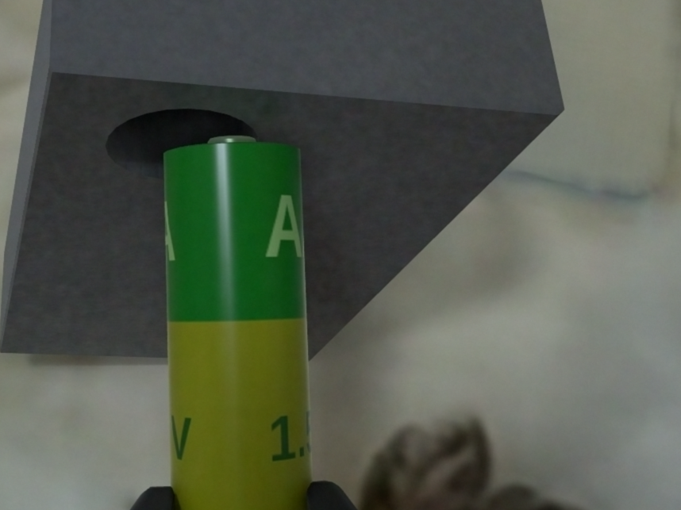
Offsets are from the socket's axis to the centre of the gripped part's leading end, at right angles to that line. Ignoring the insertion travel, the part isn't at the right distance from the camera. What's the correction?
Move it farther from the camera.

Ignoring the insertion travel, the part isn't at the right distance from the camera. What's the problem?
It's too close to the camera.

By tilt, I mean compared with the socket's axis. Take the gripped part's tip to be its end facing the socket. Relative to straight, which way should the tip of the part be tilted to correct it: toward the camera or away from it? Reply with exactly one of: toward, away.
away

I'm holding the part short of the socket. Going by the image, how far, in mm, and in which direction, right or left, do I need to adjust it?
5 mm, left

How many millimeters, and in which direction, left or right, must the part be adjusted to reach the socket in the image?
5 mm, left

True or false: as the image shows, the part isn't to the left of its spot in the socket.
True
